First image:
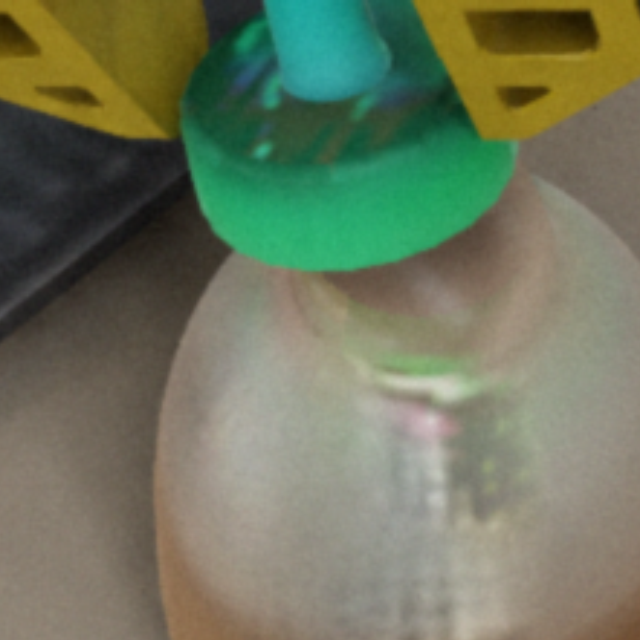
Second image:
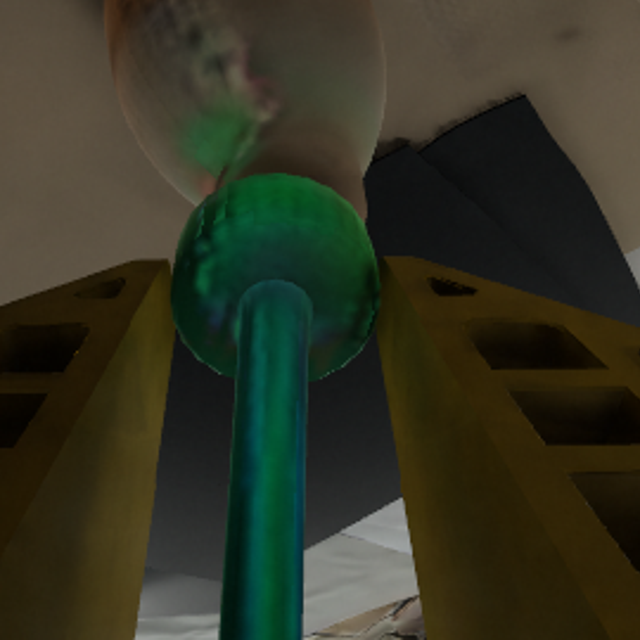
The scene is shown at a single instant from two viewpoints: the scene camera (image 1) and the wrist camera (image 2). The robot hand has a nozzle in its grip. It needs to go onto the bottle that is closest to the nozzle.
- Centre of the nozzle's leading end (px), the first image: (360, 172)
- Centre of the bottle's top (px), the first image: (420, 213)
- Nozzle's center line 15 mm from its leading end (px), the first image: (330, 50)
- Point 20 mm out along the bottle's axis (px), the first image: (411, 100)
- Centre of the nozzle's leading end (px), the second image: (274, 258)
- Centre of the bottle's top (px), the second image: (300, 226)
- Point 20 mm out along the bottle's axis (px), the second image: (331, 329)
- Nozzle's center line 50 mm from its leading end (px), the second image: (277, 594)
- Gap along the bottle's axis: 6.1 mm
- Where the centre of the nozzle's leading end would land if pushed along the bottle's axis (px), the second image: (267, 230)
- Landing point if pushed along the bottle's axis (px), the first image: (363, 205)
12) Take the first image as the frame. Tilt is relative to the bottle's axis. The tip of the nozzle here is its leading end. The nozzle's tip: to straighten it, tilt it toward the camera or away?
Away, by 19.0°.
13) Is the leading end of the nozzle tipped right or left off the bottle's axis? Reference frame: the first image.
Right
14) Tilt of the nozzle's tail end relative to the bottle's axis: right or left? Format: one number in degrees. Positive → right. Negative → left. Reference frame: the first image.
-6.1
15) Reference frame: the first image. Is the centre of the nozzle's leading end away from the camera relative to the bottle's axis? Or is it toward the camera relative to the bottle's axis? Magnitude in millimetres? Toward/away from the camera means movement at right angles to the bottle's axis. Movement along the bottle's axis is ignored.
Away, 1.6 mm
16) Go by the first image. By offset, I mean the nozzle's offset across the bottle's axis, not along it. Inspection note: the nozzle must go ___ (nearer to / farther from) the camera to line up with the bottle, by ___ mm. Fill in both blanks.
Nearer to, 1.6 mm
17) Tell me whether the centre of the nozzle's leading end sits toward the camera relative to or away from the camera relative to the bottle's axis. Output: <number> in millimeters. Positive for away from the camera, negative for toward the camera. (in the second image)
-1.3
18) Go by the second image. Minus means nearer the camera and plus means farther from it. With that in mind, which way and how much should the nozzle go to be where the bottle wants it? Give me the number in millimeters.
+1.3 mm
